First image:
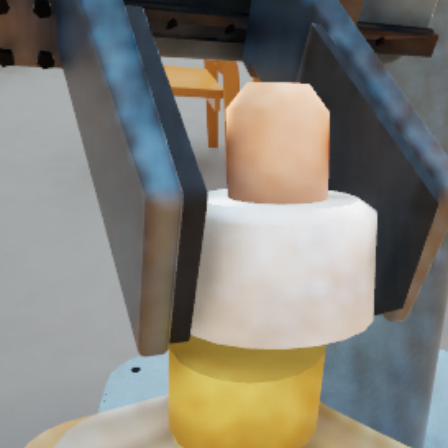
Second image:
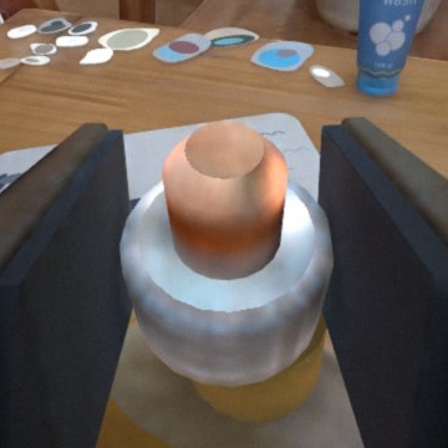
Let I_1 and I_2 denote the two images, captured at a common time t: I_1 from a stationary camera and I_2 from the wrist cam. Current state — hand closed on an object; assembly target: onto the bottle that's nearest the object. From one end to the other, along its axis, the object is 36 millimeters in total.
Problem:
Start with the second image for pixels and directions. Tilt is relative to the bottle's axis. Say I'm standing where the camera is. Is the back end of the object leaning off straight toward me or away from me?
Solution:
Toward
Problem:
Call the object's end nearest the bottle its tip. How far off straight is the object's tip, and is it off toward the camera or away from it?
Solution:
11°, away from the camera
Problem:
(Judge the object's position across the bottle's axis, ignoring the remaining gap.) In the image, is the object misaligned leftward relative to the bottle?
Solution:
Yes
